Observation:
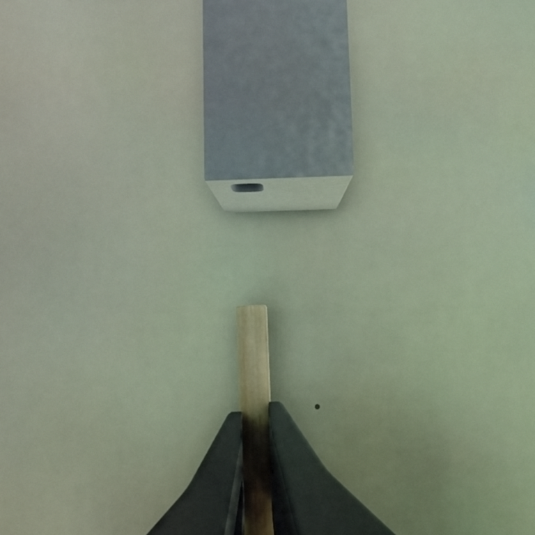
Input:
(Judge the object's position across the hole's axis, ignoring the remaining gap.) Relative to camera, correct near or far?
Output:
Near
